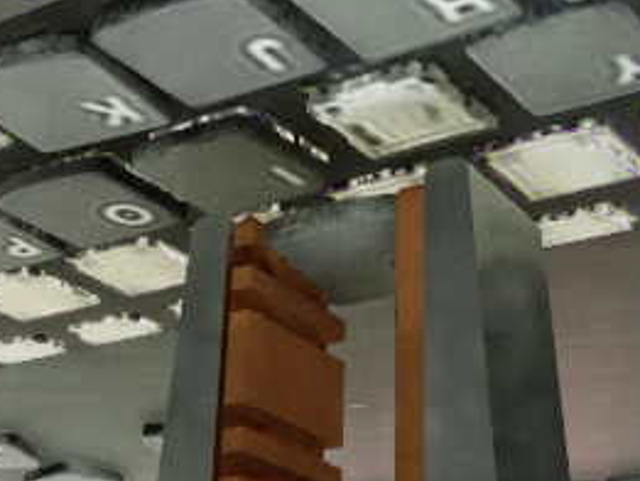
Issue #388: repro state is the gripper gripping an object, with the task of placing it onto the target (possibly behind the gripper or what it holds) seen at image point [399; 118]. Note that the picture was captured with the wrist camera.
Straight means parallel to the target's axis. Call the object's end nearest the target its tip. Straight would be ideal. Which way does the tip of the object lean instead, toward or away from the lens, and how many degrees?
Away from the lens, 3.7°
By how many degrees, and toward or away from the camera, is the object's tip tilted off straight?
3.7 degrees, away from the camera.
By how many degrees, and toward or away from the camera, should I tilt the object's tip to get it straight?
3.7 degrees, toward the camera.
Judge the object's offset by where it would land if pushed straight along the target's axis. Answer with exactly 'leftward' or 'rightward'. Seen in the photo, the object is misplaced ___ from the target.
leftward
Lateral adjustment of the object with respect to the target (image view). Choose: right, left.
Right
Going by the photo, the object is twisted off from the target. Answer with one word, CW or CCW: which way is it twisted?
CW
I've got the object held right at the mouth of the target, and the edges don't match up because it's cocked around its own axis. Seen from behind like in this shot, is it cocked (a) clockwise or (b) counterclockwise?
a
